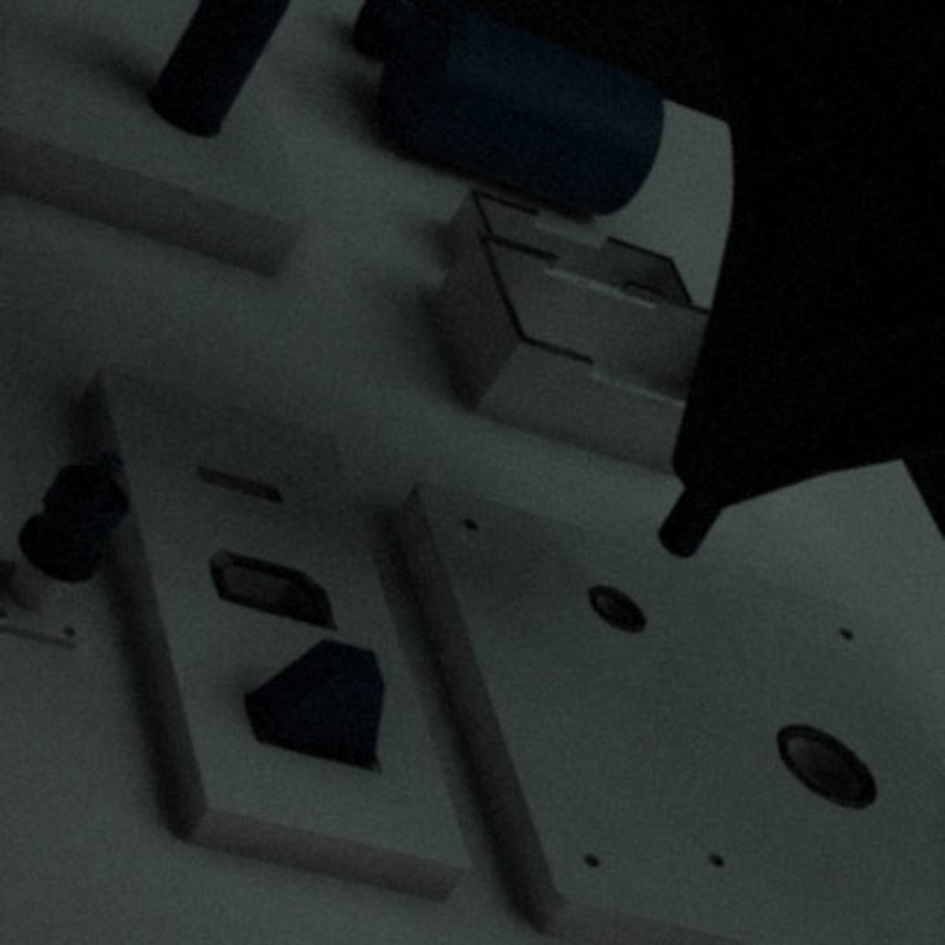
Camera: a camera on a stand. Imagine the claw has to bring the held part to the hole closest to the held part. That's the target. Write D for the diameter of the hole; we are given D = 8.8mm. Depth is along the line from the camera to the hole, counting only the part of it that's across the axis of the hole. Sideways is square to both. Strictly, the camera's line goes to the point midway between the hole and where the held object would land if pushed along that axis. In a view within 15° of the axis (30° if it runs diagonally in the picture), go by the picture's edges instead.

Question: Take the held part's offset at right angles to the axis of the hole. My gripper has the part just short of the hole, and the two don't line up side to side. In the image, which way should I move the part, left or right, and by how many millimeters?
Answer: Left, 2.1 mm

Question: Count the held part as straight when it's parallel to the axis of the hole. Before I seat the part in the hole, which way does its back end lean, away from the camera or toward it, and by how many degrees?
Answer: Toward the camera, by 10.1 degrees.

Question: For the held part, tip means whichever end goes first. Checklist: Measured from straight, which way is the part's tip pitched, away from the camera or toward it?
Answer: The tip is pitched 10.1° away from the camera.

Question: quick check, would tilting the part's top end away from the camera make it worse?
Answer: no

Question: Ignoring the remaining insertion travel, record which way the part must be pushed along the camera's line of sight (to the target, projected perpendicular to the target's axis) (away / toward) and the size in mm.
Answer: Away, 2.8 mm

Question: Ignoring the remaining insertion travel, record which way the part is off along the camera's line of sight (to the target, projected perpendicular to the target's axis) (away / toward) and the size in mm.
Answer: Toward, 2.8 mm

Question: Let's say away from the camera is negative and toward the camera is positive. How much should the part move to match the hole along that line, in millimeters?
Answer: -2.8 mm
